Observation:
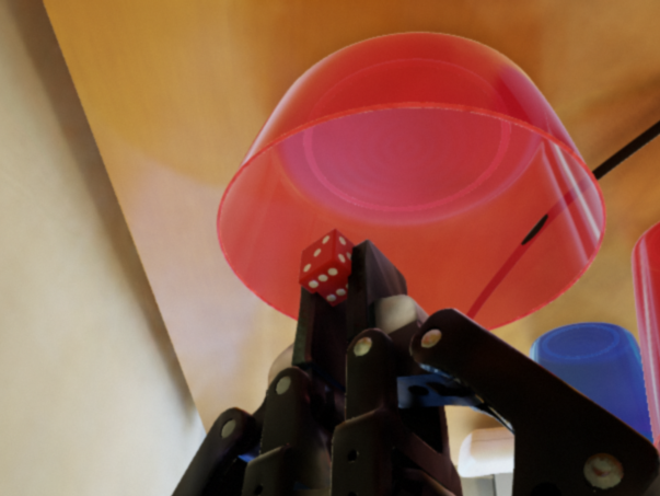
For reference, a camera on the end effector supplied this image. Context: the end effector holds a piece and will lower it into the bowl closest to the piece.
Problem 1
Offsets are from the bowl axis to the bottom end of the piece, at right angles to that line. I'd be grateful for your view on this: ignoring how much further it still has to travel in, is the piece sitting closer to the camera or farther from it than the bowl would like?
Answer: closer
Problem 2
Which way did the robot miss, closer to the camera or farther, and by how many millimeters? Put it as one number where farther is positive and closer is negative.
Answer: -7 mm
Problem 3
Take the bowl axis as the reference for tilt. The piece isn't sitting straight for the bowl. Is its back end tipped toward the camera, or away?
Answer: Toward
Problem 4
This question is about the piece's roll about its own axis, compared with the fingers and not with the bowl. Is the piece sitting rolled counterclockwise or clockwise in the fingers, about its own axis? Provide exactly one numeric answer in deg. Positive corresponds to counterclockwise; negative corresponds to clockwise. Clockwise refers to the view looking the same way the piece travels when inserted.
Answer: 5
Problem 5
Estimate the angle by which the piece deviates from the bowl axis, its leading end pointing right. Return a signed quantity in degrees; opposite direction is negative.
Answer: -1
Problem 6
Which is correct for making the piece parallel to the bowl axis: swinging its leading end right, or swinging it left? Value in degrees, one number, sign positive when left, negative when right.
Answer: -1
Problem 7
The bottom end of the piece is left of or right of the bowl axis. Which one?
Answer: left
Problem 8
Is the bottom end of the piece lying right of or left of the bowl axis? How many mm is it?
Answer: 22 mm left
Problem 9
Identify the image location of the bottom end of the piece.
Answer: [333, 252]
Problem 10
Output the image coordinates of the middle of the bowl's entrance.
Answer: [404, 250]
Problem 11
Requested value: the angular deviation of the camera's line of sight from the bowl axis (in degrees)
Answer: 54
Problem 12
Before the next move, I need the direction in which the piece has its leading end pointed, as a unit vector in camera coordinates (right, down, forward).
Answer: [0.03, -0.68, 0.74]
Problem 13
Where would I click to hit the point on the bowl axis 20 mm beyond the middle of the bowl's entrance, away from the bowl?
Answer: [405, 304]
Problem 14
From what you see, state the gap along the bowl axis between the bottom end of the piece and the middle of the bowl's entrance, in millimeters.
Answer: 6
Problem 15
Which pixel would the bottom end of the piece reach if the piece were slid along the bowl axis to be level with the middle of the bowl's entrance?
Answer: [334, 237]
